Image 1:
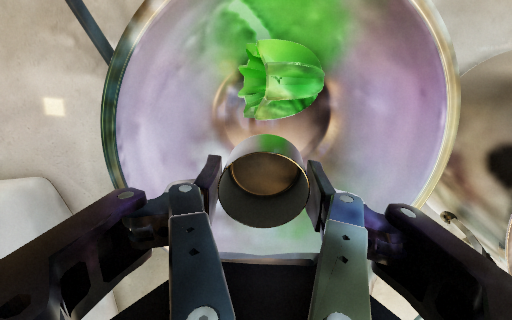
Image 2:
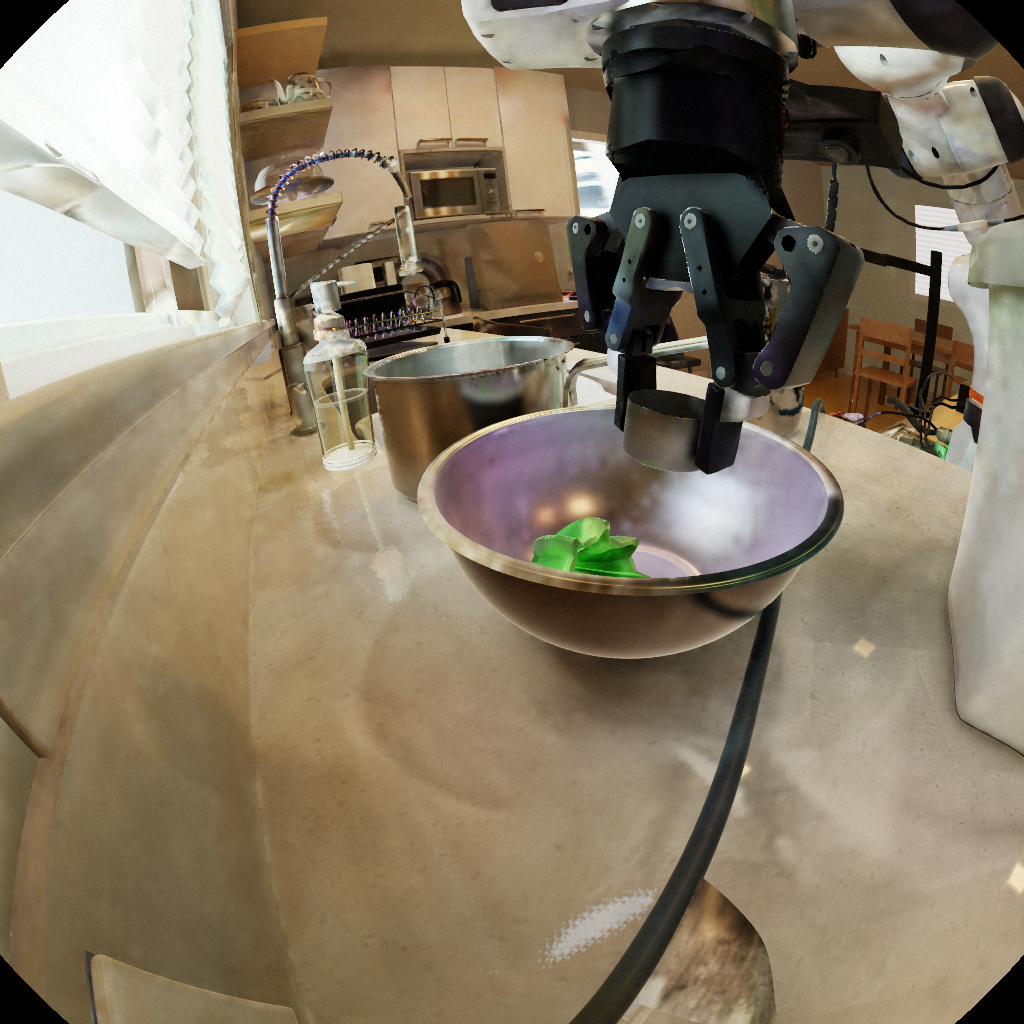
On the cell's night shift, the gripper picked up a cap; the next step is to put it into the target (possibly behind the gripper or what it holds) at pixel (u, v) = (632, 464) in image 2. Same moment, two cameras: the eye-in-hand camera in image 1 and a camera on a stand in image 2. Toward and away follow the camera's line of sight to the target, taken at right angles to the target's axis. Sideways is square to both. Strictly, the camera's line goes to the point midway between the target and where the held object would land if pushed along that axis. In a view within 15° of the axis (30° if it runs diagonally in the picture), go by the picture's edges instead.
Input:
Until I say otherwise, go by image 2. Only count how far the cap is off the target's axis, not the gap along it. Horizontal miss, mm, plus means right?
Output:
15 mm

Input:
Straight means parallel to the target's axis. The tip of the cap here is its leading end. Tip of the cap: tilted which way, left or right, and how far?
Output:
8° to the left

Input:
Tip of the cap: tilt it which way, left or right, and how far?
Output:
8° to the right
